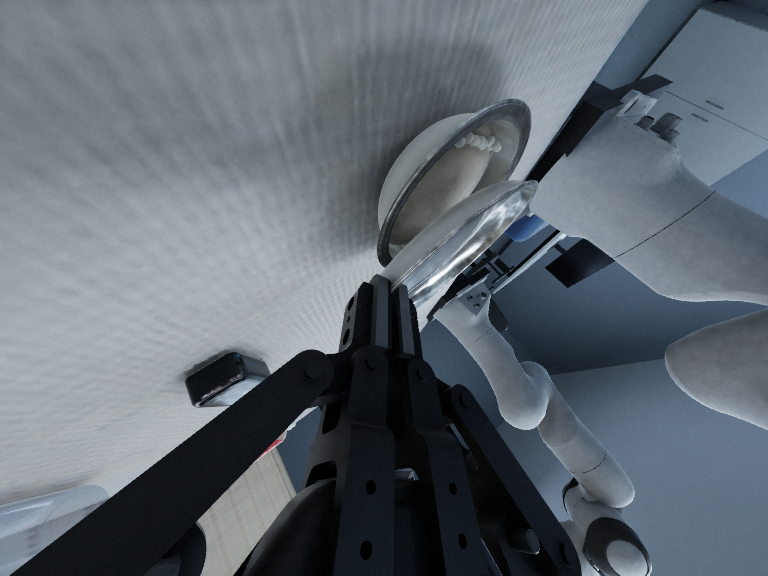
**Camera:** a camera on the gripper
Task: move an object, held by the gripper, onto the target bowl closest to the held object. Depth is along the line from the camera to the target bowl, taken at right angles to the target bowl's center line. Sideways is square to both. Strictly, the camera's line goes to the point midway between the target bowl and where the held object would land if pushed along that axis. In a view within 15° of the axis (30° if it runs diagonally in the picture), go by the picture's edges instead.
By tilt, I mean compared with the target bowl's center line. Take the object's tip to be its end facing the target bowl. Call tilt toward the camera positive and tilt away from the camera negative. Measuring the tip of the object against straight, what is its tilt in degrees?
+4.8°
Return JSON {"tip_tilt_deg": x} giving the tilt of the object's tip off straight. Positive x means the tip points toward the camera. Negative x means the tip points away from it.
{"tip_tilt_deg": 4.8}
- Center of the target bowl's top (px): (452,208)
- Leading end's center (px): (429,257)
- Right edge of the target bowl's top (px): (533,126)
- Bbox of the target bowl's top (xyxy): [378, 100, 532, 271]
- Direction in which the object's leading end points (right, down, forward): [-0.61, -0.75, 0.25]
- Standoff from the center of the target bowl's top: 22 mm
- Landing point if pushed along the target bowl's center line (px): (410,236)
